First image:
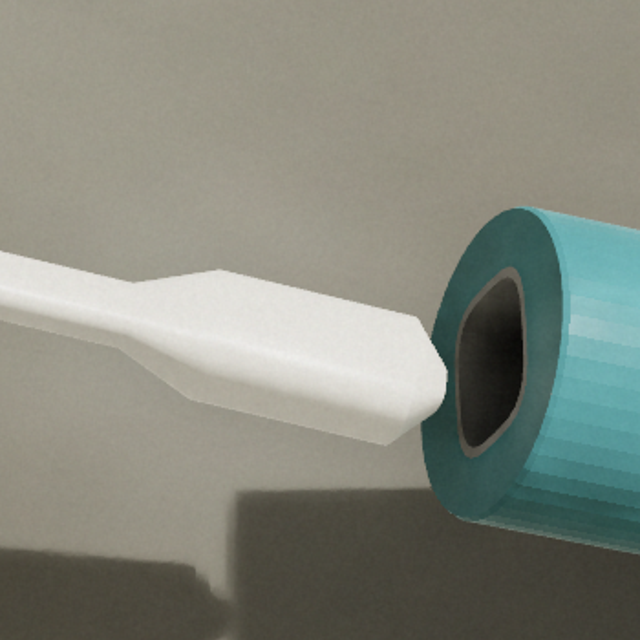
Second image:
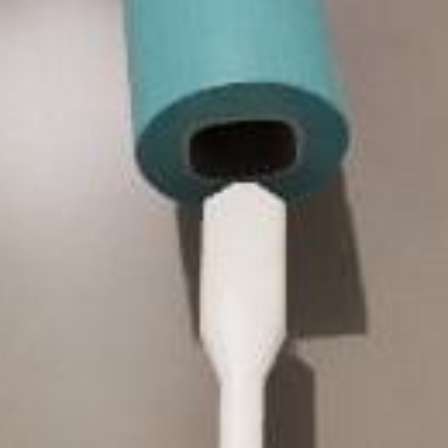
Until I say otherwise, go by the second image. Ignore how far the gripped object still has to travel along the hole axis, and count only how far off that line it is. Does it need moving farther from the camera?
No.
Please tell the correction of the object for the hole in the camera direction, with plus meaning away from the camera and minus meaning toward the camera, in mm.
-7 mm
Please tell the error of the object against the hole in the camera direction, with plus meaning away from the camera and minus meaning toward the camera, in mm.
+7 mm
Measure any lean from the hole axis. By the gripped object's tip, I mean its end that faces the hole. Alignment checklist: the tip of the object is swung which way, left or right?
right
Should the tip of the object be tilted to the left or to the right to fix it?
The tip should be tilted to the left.
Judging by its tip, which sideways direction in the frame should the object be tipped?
Left
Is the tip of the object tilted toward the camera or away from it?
toward
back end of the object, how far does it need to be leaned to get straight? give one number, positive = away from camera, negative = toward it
-7°
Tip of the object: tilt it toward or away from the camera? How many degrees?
Away, 7°
